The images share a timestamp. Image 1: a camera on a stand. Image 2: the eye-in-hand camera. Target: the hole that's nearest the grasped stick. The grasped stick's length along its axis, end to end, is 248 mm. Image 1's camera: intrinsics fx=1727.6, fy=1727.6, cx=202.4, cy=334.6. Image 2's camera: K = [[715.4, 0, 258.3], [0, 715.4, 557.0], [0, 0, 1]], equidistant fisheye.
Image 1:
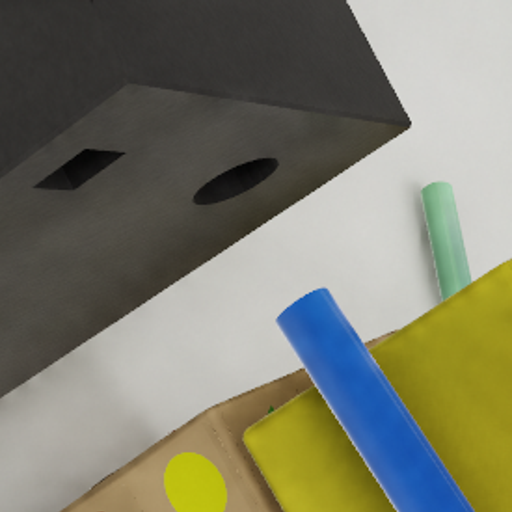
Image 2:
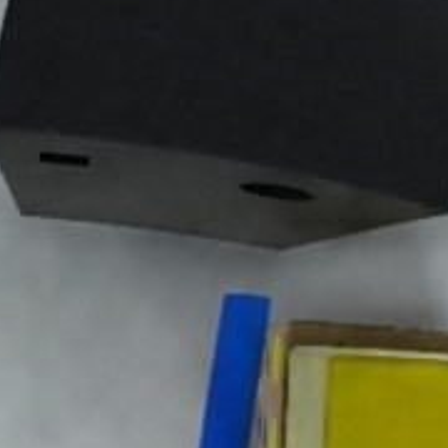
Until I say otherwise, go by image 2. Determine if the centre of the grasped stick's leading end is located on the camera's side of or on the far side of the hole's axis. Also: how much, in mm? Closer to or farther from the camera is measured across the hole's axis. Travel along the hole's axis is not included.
Camera's side, 2 mm
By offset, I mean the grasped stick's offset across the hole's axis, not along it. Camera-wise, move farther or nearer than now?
Farther
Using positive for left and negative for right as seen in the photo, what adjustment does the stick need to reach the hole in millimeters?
-2 mm
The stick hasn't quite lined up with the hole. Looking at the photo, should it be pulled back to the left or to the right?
It should be pulled back to the right.
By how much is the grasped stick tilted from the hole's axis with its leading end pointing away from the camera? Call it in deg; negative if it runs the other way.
8
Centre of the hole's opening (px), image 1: [235, 181]
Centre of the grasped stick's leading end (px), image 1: [300, 304]
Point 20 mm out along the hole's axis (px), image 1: [306, 320]
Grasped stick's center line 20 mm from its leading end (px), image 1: [389, 439]
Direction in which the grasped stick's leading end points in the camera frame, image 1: [-0.51, -0.81, 0.29]
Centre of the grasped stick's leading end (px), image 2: [247, 296]
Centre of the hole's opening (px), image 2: [277, 192]
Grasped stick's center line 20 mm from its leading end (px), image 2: [230, 417]
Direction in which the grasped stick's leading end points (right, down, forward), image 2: [0.14, -0.98, -0.16]
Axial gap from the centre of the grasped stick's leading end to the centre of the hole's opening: 18 mm
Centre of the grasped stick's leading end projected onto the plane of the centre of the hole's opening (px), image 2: [264, 187]
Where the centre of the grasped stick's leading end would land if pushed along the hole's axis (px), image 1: [234, 174]
